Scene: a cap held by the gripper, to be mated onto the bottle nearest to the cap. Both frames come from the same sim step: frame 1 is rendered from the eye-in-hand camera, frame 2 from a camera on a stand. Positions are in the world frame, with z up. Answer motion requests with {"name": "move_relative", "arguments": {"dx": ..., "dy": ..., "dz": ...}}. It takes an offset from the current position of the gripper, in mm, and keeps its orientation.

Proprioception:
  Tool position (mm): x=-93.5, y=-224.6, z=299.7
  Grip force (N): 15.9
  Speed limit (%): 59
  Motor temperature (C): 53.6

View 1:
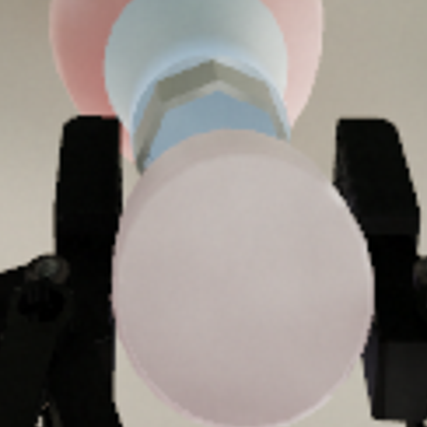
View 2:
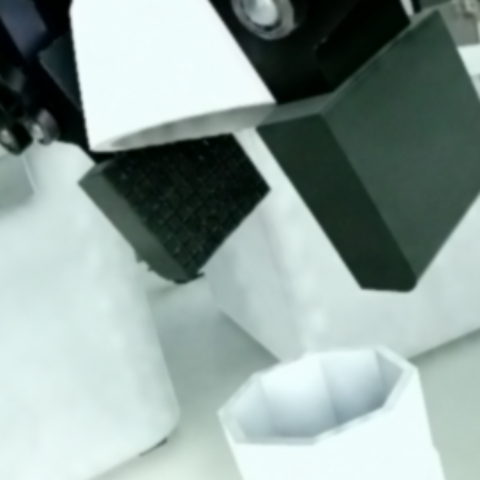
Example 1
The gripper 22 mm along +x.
{"name": "move_relative", "arguments": {"dx": 22.0, "dy": 0.0, "dz": 0.0}}
